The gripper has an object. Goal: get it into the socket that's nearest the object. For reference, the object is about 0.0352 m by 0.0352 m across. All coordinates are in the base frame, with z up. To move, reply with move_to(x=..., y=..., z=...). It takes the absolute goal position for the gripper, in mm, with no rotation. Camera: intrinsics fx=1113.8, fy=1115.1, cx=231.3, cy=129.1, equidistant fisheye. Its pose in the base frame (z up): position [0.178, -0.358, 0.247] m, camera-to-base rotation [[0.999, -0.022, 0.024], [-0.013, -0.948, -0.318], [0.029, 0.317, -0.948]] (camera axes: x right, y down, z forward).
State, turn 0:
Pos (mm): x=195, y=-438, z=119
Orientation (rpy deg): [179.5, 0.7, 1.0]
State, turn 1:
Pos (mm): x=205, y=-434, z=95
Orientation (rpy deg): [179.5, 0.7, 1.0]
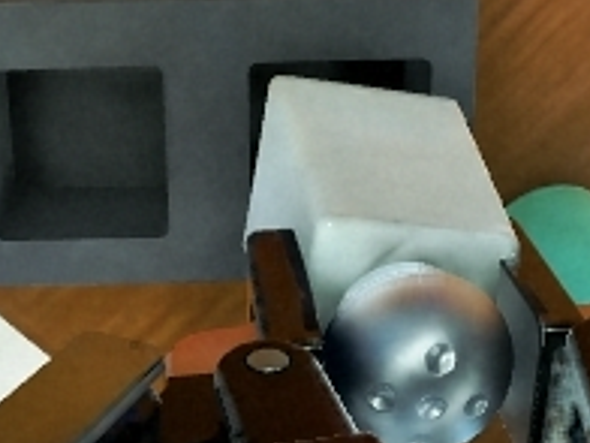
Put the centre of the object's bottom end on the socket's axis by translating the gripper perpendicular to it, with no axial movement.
move_to(x=205, y=-434, z=95)

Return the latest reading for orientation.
[179.5, 0.7, 1.0]
